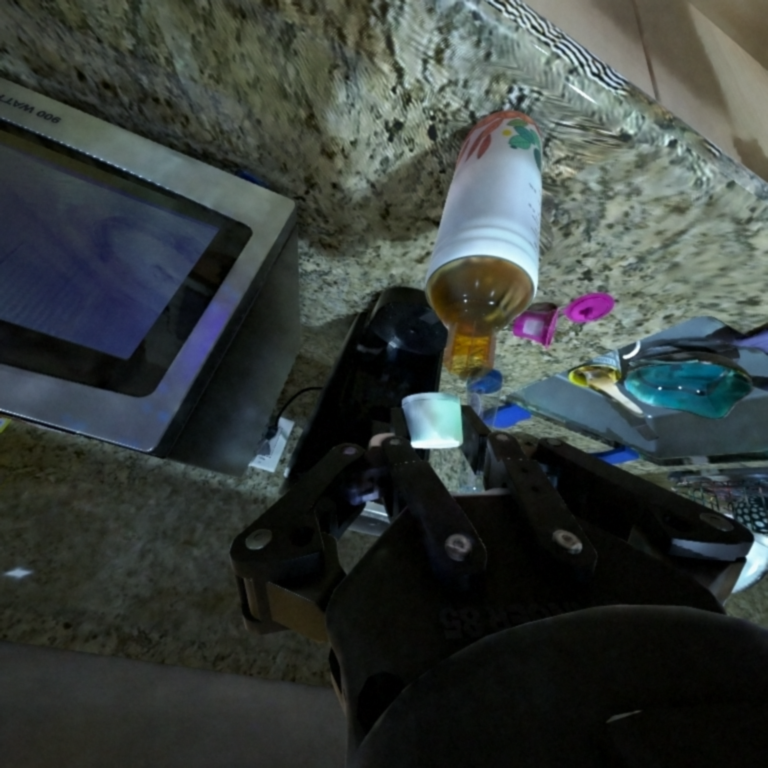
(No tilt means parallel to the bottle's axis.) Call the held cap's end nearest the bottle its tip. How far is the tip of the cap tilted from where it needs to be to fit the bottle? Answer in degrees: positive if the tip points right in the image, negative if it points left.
-12°
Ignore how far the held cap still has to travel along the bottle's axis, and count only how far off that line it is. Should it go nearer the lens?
Yes
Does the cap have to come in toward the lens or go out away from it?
in
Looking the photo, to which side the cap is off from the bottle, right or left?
Left
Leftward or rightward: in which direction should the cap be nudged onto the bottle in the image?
Rightward
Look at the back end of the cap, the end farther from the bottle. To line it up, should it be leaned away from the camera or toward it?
Toward it
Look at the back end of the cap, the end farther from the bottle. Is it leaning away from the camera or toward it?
Away
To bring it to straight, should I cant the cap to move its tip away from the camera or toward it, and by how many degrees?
Tip away from the camera, 7°
